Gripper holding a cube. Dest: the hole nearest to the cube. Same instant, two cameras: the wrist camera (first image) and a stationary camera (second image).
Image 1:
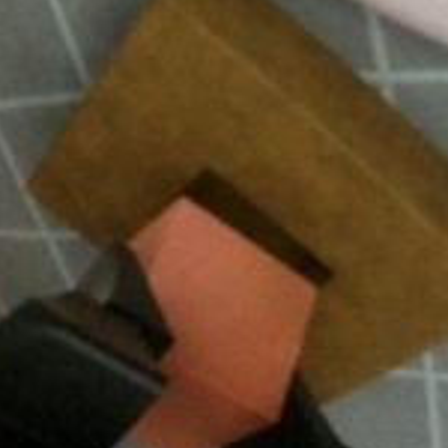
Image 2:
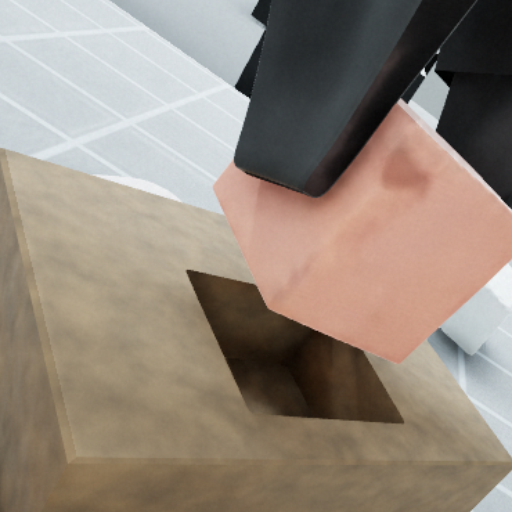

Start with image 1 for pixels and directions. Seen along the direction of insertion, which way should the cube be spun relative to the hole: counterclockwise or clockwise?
It should be spun counterclockwise.
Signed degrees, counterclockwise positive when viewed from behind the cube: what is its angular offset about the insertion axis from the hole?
-3
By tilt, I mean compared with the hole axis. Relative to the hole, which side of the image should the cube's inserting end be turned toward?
Right
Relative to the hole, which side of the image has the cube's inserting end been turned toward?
Left
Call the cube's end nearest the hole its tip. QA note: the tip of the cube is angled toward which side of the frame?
Left
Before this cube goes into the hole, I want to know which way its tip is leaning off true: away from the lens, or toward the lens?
Toward the lens
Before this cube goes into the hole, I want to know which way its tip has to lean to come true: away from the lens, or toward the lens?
Away from the lens
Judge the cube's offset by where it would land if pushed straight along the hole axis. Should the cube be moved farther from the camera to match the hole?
Yes
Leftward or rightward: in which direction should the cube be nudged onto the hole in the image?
Rightward
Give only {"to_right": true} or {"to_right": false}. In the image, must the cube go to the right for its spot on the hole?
{"to_right": true}
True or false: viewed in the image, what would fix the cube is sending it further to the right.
True
